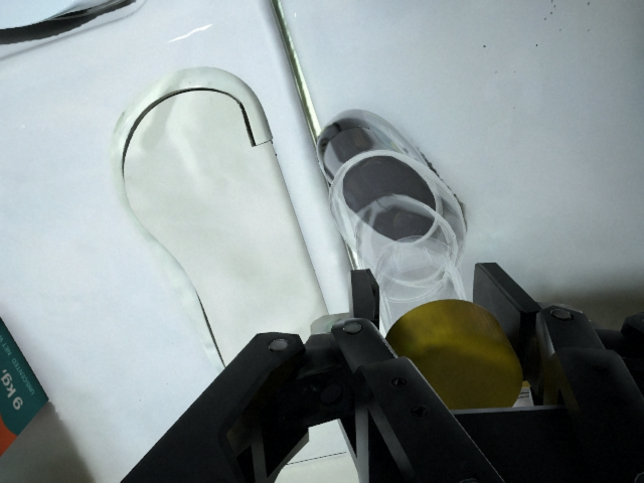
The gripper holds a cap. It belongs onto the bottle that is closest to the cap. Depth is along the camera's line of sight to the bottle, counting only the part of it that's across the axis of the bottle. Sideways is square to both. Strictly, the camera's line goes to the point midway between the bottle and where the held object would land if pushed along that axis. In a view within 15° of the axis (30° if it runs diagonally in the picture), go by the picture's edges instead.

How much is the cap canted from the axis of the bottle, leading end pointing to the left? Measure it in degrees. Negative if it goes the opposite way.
0

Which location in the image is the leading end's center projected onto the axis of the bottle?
[440, 344]

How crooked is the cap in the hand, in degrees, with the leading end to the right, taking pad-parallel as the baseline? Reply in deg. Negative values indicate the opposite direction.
-1

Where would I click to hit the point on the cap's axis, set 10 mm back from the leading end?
[451, 373]

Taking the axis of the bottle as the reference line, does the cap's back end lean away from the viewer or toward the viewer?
Away

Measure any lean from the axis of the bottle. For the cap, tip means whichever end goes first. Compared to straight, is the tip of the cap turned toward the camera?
Yes

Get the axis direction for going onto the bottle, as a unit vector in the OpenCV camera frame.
[0.02, -0.35, 0.94]

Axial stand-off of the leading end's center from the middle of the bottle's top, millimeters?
26.8 mm

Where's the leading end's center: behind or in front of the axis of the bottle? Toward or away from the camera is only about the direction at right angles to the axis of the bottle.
Behind

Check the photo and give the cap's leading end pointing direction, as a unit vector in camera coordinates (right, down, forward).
[-0.02, -0.45, 0.89]

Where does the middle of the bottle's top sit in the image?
[424, 301]

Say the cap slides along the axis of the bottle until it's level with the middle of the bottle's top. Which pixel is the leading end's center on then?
[425, 305]
